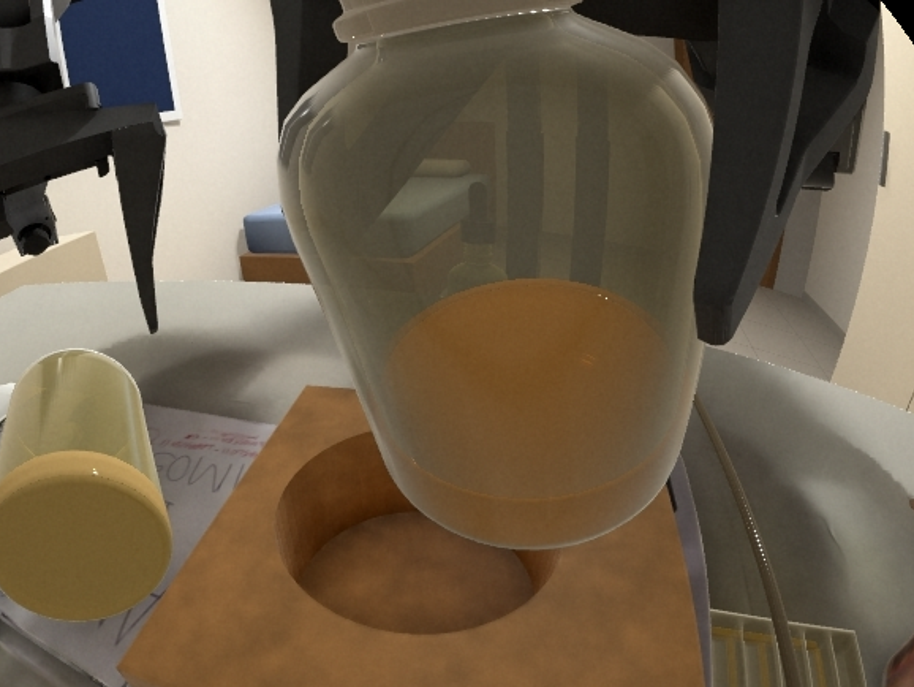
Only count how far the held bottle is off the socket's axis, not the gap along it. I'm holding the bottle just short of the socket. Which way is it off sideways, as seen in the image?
Right.
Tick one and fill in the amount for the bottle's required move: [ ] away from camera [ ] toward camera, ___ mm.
Toward camera, 8.3 mm
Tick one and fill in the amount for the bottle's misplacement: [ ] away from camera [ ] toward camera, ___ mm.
Away from camera, 8.3 mm
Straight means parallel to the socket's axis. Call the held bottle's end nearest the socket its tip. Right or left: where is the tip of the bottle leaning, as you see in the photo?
right
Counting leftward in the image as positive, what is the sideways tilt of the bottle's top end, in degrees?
9.9°
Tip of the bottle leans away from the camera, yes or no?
Yes
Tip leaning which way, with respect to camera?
Away from the camera.
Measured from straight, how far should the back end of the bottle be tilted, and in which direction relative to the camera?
14.1°, away from the camera
